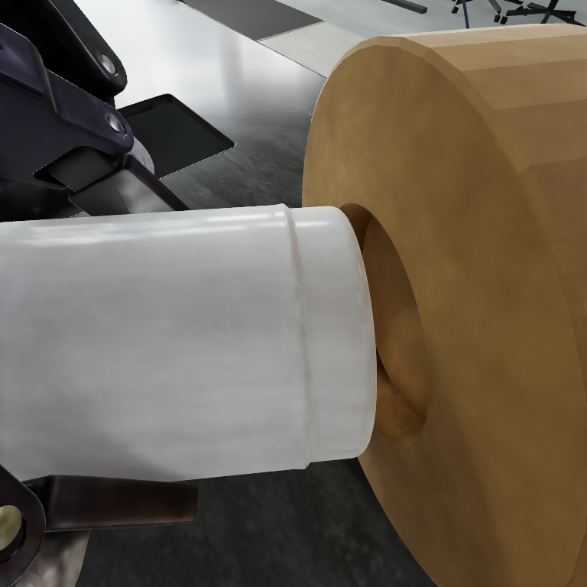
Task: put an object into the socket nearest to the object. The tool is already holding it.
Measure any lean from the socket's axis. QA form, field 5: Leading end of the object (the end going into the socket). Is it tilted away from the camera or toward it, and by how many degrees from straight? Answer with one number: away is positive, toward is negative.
-5.5°
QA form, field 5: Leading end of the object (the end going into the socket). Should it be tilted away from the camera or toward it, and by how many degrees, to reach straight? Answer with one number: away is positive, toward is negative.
5.5°
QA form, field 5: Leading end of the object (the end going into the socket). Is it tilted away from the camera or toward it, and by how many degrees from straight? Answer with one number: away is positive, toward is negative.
-5.5°
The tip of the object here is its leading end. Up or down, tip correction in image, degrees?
Up 7.4°
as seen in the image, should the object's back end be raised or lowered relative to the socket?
it should be lowered.
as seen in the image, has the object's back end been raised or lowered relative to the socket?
it's been raised.
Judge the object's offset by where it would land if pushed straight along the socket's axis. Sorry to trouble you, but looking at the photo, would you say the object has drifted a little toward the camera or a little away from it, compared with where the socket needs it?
toward
